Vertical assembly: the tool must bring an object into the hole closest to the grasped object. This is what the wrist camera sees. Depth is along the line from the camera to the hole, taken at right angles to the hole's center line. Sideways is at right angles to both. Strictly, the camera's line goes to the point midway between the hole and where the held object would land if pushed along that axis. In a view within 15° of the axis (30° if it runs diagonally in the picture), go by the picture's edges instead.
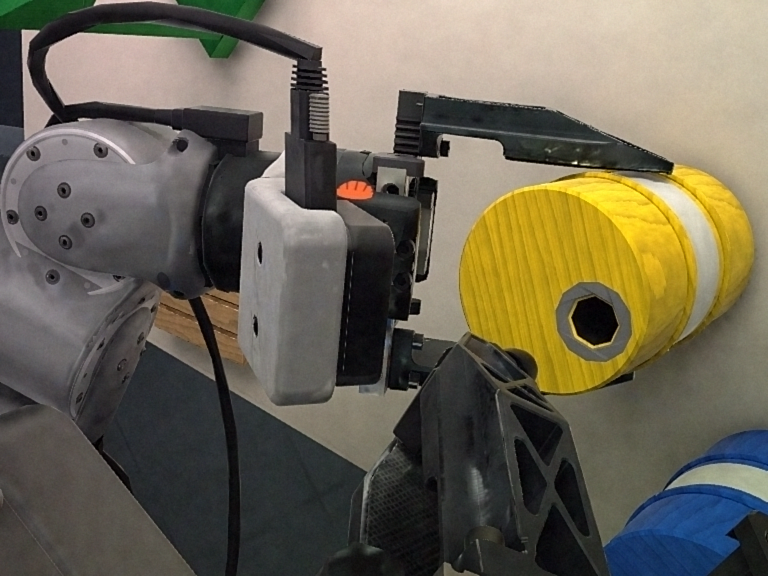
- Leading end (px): (521, 367)
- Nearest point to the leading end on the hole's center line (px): (536, 348)
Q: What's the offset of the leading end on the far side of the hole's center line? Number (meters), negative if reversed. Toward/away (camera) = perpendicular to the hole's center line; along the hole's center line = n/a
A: 0.0067
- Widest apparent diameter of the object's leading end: 42 px
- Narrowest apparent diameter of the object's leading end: 36 px
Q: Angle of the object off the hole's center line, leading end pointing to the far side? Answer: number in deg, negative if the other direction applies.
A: 4
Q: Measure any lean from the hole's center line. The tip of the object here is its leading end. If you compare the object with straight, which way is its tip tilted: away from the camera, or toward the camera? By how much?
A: Away from the camera, 4 degrees
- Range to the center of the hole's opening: 22.8 cm
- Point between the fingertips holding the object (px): (454, 377)
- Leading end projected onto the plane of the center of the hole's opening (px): (577, 340)
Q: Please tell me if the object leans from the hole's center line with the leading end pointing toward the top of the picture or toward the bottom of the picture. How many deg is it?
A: 0°
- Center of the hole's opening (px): (592, 321)
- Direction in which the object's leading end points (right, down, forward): [0.60, -0.15, 0.78]
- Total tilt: 4°
